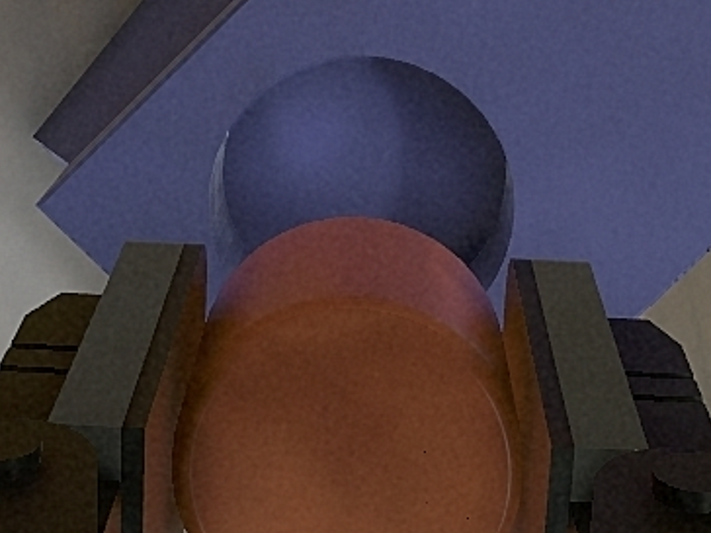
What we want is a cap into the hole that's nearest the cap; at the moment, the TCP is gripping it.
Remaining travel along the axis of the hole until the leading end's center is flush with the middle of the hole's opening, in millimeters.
Hard to tell when looking along the axis: probably 14 to 35 mm. A side view would help.
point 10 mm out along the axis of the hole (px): [359, 231]
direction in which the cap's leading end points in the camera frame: [0.00, -0.15, 0.99]
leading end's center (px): [352, 364]
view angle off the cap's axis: 20°
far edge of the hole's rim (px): [349, 354]
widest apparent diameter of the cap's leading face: 305 px
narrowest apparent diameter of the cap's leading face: 290 px
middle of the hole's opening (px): [361, 206]
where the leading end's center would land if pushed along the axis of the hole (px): [359, 268]
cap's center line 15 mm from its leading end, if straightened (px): [347, 425]

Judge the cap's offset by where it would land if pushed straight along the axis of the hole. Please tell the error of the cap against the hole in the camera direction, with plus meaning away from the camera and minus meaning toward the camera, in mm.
+7 mm
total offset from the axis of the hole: 7 mm
